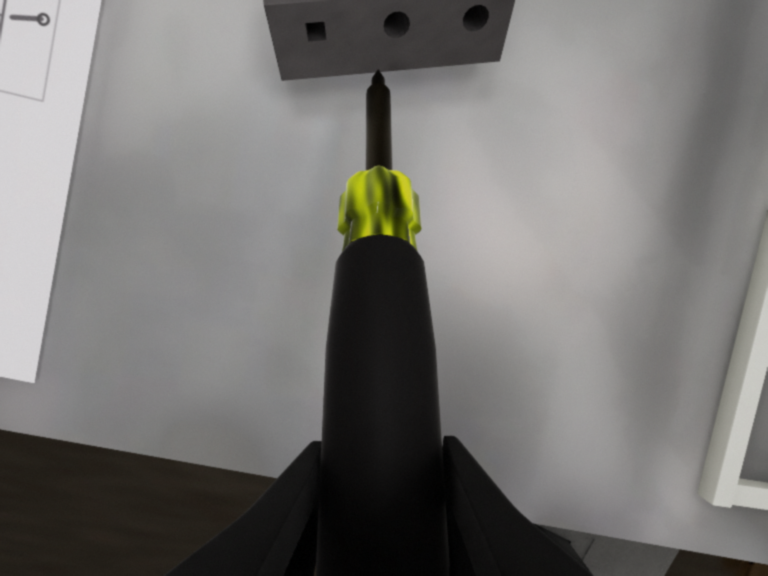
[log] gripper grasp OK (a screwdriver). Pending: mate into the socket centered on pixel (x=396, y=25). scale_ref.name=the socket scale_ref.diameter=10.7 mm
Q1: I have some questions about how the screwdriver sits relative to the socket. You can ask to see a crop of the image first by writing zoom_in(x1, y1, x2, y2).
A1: zoom_in(320, 0, 460, 140)
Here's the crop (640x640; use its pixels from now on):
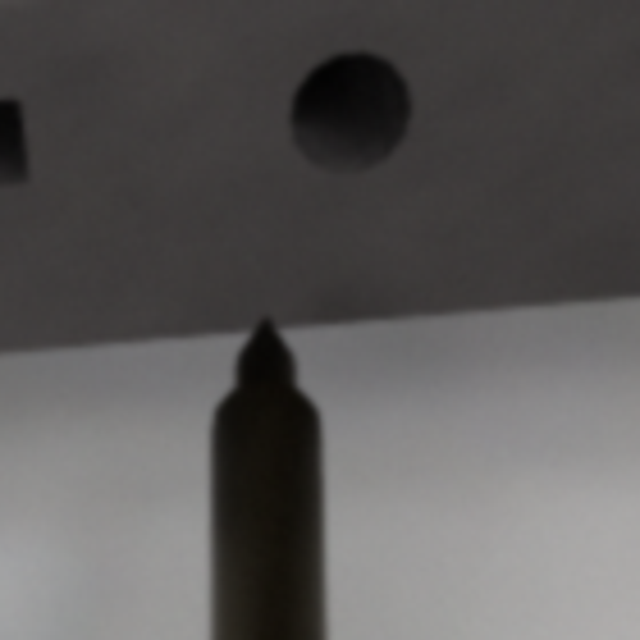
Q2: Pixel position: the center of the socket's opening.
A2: (350, 114)
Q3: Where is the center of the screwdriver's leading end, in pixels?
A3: (265, 315)
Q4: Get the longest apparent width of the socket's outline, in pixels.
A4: 126
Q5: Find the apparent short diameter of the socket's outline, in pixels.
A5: 113
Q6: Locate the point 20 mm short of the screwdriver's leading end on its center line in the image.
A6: (267, 470)
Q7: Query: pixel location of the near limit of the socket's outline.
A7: (339, 54)
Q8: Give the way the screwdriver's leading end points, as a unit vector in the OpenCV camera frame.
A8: [-0.01, -0.87, 0.49]
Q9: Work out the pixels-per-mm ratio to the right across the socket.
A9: 11.7
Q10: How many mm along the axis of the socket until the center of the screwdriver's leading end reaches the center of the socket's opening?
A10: 16.1 mm
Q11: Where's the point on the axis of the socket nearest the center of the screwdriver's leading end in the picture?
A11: (378, 232)
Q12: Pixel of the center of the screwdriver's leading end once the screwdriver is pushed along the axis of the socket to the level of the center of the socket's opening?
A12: (243, 197)
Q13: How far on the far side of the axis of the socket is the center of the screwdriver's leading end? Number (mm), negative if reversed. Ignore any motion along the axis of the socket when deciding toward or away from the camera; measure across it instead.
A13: 4.7
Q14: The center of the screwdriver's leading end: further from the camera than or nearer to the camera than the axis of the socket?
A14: Further
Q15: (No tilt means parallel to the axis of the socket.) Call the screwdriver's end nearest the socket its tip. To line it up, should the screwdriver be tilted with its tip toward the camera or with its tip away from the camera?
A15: Tilt it 3° with its tip toward the camera.
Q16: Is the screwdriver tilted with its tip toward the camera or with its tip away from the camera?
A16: It's tilted 3° with its tip away from the camera.
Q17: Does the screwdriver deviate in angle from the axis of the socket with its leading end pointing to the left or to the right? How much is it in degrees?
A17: 6° right
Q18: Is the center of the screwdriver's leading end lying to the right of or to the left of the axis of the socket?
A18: Left
